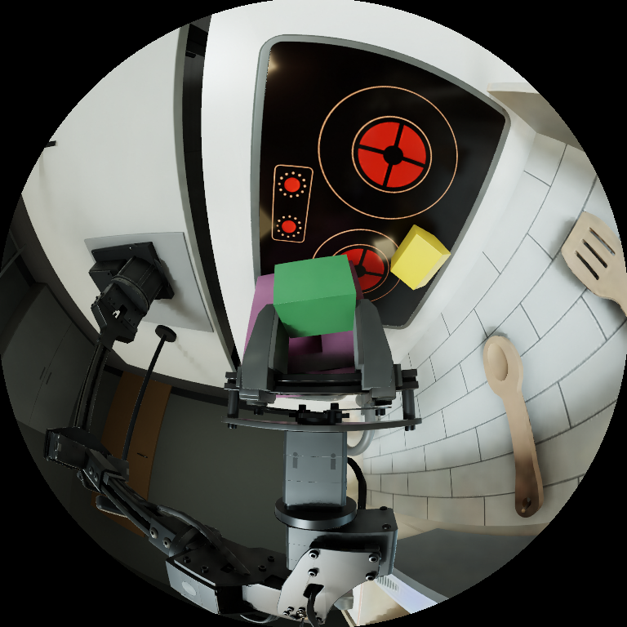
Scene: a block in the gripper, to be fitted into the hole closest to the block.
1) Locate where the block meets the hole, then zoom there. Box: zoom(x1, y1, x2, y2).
zoom(230, 160, 430, 360)
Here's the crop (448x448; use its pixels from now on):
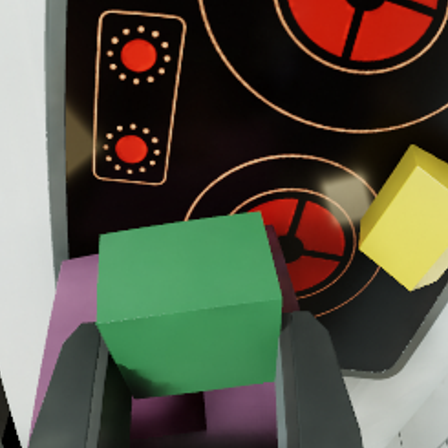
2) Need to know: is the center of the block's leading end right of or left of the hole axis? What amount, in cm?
right, 2.29 cm
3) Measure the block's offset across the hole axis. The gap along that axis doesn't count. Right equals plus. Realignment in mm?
-22.9 mm
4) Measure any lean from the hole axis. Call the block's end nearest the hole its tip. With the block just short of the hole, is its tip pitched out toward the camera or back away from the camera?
Back away from the camera
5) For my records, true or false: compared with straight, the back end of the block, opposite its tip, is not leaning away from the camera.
True
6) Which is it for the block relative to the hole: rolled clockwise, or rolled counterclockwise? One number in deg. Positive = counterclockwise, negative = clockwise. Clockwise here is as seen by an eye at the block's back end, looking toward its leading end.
0
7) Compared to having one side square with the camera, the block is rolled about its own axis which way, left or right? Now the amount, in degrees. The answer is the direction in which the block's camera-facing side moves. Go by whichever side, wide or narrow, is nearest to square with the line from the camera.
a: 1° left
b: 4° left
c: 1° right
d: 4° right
b
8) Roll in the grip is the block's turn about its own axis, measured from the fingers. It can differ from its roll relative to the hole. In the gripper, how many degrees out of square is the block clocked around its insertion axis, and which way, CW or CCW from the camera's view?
6° CCW
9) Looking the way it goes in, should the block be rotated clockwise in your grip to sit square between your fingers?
Yes
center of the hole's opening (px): (134, 396)
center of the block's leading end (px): (200, 349)
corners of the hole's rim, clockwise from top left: (73, 368), (199, 349), (206, 430), (64, 447)
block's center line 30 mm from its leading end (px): (187, 281)
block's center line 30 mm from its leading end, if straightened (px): (181, 266)
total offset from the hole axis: 2.32 cm
